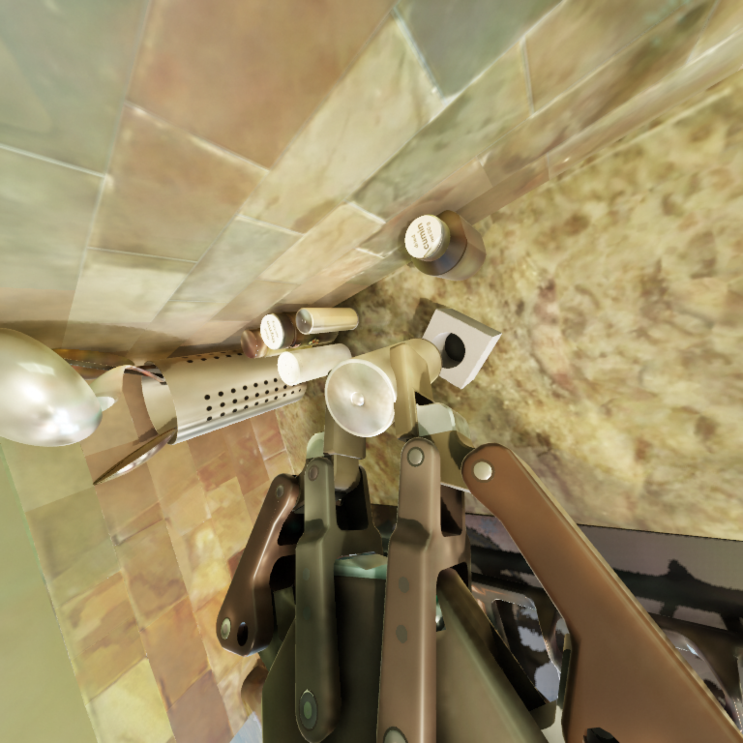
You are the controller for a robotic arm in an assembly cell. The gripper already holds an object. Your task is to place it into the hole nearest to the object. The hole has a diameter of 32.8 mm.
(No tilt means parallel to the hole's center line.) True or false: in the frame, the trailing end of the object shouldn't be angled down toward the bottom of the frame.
True

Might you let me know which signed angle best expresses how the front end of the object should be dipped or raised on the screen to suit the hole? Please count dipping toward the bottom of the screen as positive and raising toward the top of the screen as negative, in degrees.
+3°

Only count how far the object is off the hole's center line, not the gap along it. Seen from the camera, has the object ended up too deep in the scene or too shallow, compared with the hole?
Too shallow

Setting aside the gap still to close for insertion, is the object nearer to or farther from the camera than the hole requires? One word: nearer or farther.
nearer

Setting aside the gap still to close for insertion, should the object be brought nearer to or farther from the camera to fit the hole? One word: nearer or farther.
farther

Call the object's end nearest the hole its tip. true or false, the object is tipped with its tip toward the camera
false

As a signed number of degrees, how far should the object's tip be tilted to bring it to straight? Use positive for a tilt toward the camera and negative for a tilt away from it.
+8°

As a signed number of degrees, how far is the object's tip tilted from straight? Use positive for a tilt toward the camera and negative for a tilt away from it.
-8°
